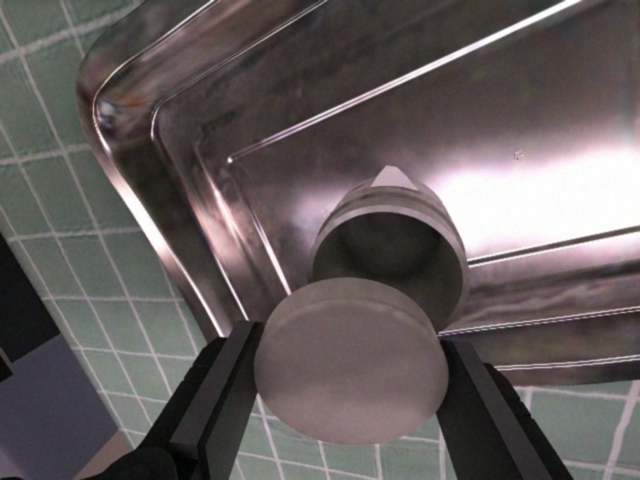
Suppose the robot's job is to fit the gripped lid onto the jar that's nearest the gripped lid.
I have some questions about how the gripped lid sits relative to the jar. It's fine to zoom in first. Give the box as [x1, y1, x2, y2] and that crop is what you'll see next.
[190, 100, 570, 480]
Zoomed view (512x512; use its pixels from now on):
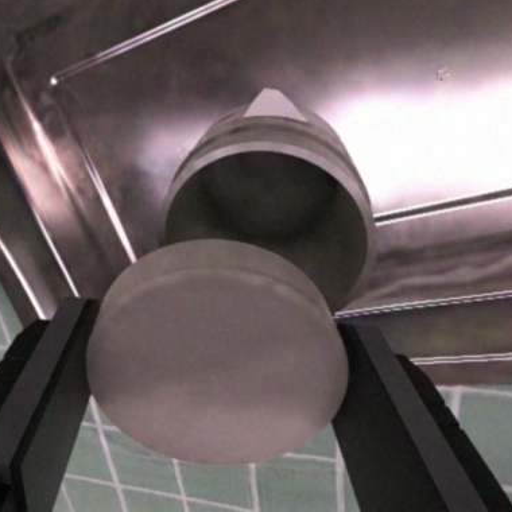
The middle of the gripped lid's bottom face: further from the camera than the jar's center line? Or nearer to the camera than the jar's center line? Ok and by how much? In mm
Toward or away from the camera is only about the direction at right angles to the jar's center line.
23.7 mm further
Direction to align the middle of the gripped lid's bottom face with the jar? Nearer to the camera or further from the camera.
nearer
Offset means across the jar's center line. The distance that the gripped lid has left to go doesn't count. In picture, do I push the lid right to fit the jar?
Yes
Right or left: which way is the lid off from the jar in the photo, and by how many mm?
Left, 6.4 mm
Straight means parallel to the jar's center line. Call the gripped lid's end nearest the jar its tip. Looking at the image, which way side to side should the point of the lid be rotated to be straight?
Right
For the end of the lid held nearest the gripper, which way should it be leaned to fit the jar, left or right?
left
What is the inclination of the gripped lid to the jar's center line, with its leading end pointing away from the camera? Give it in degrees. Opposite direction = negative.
1
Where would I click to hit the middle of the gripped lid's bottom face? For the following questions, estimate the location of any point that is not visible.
[212, 339]
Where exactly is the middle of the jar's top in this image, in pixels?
[259, 245]
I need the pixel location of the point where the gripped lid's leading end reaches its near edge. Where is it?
[228, 239]
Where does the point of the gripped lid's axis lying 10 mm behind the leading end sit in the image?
[213, 375]
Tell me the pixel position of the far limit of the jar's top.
[242, 327]
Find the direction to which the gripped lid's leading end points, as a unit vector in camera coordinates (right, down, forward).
[0.08, -0.37, 0.92]
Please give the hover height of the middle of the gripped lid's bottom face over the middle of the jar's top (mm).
5.7
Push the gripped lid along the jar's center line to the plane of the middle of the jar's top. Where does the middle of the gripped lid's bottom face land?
[216, 322]
